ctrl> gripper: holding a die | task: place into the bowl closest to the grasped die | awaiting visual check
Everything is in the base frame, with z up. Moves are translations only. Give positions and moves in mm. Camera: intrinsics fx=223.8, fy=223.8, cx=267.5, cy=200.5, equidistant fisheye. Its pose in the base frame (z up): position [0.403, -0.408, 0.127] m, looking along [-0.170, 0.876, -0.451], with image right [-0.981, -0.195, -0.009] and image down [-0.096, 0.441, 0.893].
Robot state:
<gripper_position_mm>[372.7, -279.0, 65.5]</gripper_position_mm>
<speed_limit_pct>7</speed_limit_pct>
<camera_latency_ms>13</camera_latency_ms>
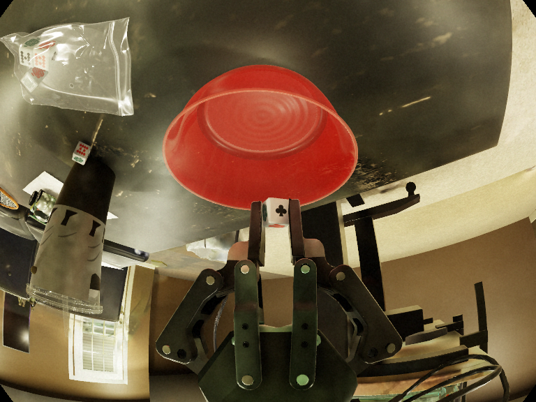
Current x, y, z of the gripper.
[372.7, -279.0, 65.5]
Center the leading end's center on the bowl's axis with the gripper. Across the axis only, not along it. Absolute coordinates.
[386.1, -292.1, 65.5]
